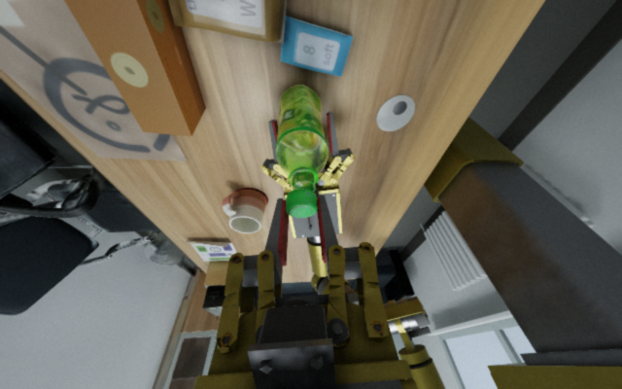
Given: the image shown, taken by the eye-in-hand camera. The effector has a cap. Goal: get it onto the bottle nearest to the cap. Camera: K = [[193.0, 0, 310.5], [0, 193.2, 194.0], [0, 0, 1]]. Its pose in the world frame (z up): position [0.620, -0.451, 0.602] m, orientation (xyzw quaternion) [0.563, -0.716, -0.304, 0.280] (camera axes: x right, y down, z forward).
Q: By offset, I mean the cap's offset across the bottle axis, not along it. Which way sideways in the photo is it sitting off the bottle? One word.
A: left

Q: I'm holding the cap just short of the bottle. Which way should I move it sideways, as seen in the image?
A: Right.

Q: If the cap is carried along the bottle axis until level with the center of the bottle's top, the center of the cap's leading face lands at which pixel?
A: (300, 186)

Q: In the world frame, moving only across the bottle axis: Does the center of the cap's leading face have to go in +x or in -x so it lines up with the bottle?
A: -x

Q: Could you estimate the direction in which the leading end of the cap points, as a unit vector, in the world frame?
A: [0.18, -0.03, -0.98]

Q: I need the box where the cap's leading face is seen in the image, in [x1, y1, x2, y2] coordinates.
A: [286, 188, 315, 203]

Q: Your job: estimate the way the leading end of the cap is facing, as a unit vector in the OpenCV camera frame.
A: [-0.06, -0.86, 0.51]

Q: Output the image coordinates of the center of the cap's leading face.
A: (301, 196)

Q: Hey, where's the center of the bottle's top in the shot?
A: (303, 188)

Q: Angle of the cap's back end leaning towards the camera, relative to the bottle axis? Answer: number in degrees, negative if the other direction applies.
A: -10

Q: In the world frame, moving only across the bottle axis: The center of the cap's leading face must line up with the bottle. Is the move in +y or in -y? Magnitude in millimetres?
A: -y, 2 mm

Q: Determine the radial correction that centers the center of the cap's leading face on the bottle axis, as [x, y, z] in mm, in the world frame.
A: [-3.7, -2.2, 0.0]

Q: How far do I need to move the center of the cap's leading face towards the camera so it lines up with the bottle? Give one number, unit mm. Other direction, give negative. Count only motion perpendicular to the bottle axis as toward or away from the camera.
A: -3

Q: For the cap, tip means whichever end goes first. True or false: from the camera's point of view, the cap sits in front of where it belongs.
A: True
